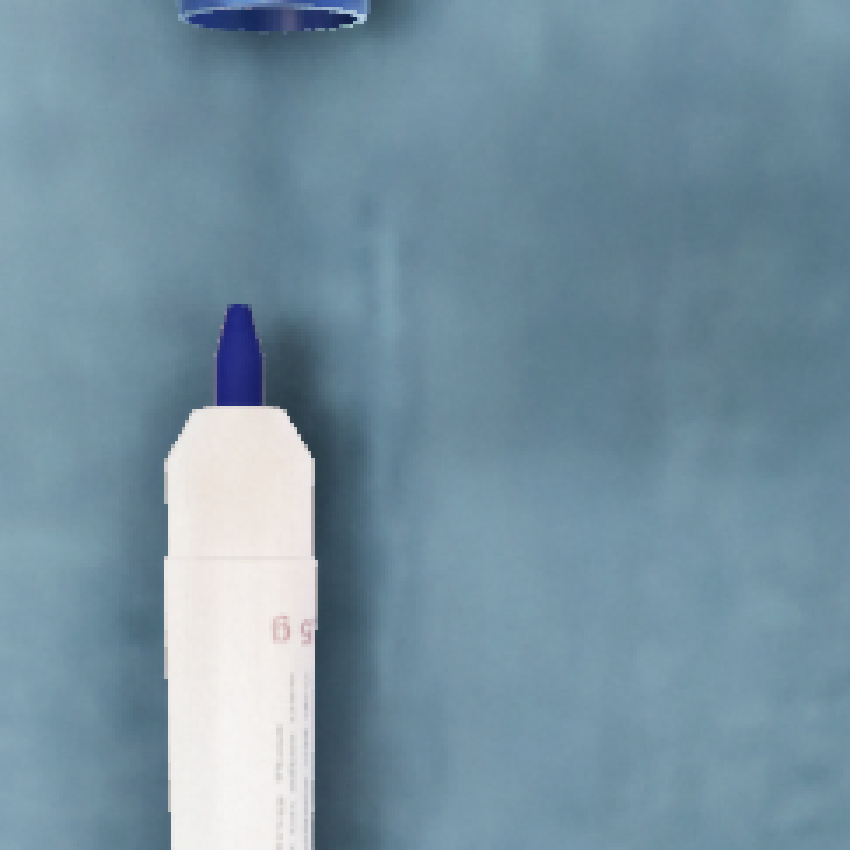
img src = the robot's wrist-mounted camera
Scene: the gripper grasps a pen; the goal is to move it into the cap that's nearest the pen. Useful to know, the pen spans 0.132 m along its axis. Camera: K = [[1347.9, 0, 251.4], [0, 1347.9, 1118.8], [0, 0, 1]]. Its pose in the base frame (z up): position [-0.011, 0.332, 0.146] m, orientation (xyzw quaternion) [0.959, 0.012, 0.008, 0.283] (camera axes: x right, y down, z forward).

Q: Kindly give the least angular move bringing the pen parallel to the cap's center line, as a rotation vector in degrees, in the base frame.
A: [10, 0, 0]
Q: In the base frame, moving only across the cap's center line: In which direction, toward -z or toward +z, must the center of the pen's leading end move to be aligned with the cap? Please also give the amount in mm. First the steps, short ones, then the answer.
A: Move to the right ≈ 2.7 mm, along [1.00, 0.03, 0.01]
Move away from the viewer ≈ 2.1 mm, along [0.01, 0.00, -1.00]
z: 2.7 × 0.01 + 2.1 × -1.0 = -2.1 mm
So: 2.1 mm -z
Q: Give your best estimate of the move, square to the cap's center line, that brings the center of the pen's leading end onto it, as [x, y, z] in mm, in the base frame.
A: [2.8, 0.1, -2.0]
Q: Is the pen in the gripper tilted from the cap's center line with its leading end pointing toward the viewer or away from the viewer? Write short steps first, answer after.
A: If it were straight, the pen would be seen about 92° from end-on
It's seen about 82° from end-on
Its back end leans 92 - 82 = 10° toward the viewer, so its leading end points away from the viewer
So: Away
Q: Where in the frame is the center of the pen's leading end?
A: (238,306)
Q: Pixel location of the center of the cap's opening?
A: (272,20)
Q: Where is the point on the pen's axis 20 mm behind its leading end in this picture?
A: (240,556)
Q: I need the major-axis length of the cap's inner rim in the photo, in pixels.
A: 172
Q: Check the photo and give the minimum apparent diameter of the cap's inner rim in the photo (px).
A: 24
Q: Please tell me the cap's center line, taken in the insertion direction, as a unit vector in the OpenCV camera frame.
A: [0.00, -0.84, -0.55]
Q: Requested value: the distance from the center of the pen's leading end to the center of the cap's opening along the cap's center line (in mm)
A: 19.5
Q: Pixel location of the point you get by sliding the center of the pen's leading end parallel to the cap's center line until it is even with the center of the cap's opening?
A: (238,16)
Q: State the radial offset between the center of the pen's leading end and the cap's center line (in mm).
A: 3.4
